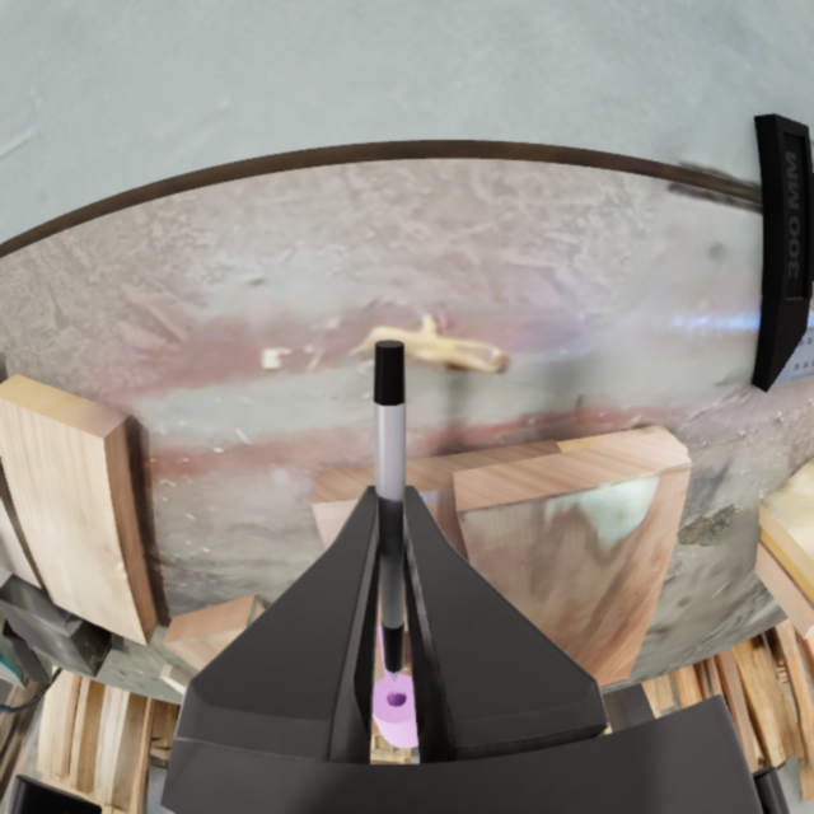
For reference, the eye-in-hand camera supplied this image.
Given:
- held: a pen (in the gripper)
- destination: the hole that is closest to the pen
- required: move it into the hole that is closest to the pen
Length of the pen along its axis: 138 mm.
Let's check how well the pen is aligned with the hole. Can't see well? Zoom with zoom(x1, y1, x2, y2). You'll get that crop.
zoom(330, 590, 460, 720)
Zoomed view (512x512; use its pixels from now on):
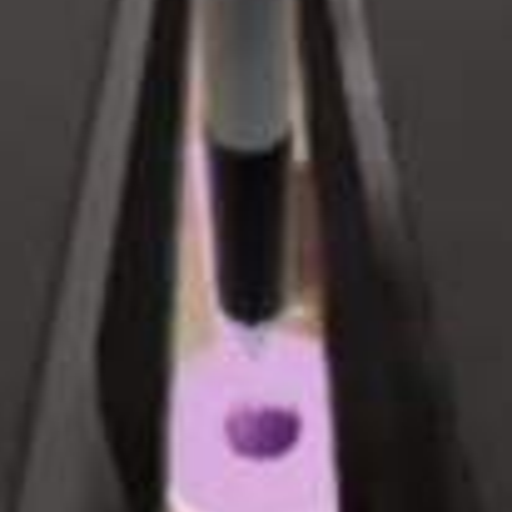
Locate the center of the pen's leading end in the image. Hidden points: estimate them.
(253, 356)
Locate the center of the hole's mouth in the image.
(263, 426)
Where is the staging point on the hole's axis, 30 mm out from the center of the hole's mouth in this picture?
(223, 311)
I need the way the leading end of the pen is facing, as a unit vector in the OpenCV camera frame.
[-0.01, 0.91, 0.41]
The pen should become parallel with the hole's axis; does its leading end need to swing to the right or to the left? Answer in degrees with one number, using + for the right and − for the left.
7
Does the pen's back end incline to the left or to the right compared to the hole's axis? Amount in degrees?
7° right
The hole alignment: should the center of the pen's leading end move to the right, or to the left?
left
